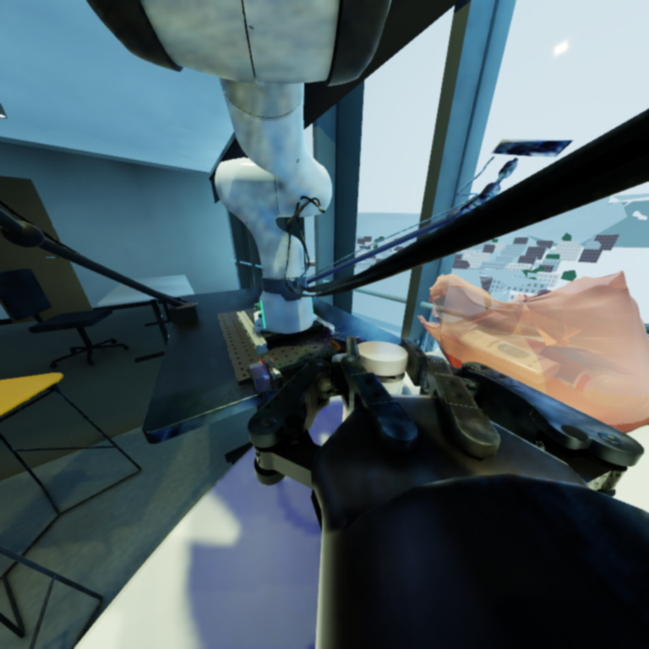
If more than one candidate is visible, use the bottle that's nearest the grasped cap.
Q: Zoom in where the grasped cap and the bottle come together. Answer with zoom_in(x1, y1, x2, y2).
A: zoom_in(340, 320, 440, 420)
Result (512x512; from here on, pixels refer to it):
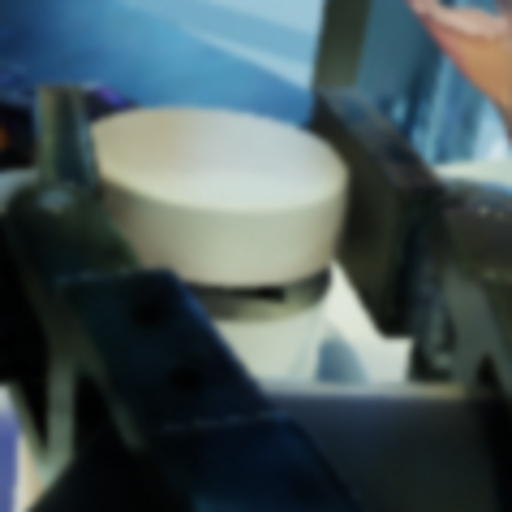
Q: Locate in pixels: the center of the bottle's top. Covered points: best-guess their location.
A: (213, 249)
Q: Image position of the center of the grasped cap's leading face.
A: (203, 223)
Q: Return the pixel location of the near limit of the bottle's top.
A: (204, 319)
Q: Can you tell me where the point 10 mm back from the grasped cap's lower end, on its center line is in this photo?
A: (207, 163)
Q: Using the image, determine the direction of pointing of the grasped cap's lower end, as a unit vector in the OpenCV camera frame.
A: [0.00, 0.97, 0.25]
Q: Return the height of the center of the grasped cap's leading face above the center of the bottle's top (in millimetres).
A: 4.0 mm
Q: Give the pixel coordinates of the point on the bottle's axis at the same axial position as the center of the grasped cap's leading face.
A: (216, 227)
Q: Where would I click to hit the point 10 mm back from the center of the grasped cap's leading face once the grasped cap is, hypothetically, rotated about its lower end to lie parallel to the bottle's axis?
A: (210, 167)
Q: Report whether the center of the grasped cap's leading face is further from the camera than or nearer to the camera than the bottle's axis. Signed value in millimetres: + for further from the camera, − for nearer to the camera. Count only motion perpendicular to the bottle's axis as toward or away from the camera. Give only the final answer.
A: 0.3
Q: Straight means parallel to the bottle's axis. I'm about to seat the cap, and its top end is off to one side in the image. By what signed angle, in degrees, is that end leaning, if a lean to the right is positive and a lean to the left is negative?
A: -3°
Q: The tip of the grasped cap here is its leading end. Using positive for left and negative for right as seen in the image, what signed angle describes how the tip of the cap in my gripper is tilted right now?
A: -3°
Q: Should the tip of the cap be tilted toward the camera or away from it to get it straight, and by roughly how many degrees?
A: Away from the camera, 7°
